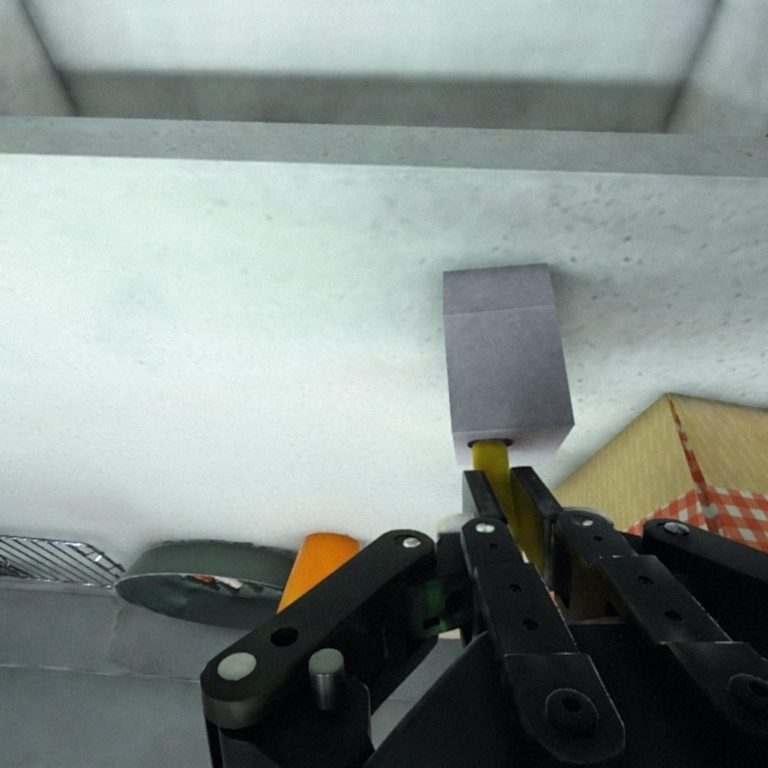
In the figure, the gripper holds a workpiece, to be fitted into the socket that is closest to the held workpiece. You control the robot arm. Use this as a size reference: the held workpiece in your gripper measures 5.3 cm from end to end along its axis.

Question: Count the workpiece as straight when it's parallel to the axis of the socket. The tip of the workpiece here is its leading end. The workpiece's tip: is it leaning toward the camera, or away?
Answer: away
